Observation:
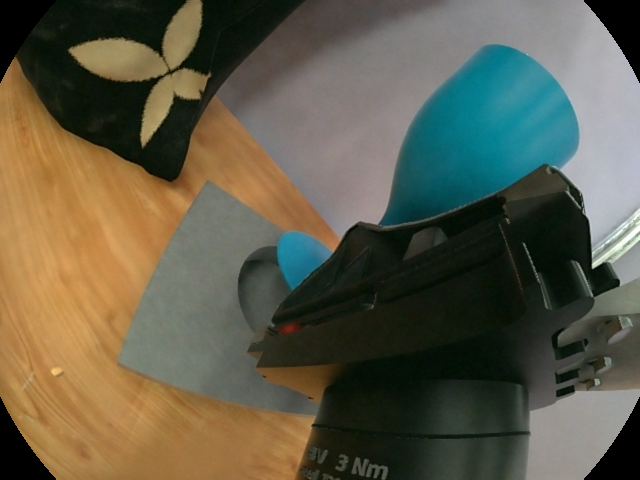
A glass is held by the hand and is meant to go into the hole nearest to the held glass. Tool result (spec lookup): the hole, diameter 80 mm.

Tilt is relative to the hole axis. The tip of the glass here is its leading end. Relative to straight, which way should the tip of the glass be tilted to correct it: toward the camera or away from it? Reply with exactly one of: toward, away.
away
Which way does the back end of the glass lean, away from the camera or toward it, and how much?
Away from the camera, 9 degrees.
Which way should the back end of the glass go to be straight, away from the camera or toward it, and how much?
Toward the camera, 9 degrees.
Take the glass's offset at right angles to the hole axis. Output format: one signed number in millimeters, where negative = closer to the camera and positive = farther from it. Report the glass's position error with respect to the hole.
7
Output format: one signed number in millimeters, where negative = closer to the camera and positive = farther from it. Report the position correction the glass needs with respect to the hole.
-7
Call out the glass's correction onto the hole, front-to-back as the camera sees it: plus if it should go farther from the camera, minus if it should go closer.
-7 mm
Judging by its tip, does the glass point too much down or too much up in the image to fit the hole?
down
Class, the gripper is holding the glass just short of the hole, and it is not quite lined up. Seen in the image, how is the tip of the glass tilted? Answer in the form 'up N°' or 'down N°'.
down 8°
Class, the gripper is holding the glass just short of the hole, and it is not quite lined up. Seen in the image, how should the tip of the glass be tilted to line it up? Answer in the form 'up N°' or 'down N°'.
up 8°
